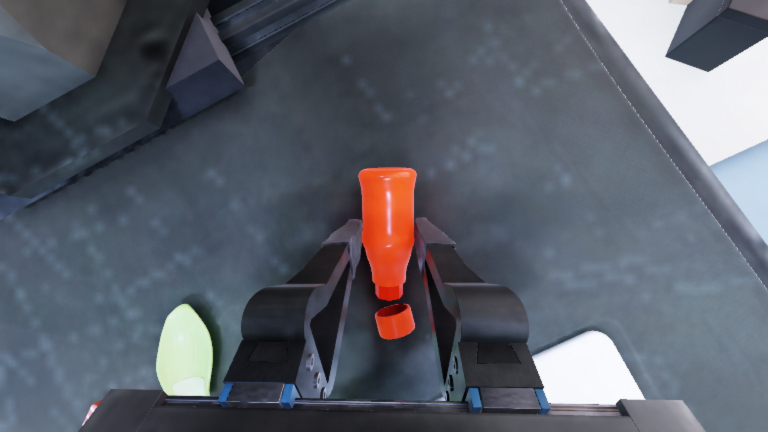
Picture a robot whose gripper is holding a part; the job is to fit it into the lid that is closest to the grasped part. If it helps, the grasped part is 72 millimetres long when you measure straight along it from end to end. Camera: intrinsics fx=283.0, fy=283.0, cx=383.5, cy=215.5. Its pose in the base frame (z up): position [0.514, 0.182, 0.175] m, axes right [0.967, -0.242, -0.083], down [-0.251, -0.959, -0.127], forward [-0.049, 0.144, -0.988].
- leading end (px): (389, 293)
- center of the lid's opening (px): (392, 310)
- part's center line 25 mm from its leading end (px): (388, 253)
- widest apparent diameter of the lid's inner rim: 31 px
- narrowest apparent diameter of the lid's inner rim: 9 px
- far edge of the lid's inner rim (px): (391, 305)
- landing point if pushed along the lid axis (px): (392, 307)
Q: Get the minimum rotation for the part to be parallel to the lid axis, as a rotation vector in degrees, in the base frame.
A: [-14, -2, 14]
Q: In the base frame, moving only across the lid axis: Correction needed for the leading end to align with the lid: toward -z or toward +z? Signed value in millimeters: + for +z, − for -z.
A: 6
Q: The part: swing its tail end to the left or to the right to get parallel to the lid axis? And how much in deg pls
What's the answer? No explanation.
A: left, 12.4°
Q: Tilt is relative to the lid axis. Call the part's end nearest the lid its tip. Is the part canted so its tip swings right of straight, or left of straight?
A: Left
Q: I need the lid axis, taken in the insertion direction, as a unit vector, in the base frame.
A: [0.00, -0.99, -0.12]
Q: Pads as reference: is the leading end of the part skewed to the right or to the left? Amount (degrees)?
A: left, 0.8°
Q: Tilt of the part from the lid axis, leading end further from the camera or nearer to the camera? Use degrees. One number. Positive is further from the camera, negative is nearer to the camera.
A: 15.1
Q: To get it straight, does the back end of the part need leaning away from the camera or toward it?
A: Away from the camera
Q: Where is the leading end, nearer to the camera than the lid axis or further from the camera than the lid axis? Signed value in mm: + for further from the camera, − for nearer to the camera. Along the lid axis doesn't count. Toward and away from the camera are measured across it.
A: 6
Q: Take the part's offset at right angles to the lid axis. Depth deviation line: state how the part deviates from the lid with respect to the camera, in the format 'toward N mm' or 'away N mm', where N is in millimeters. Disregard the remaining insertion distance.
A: away 6 mm
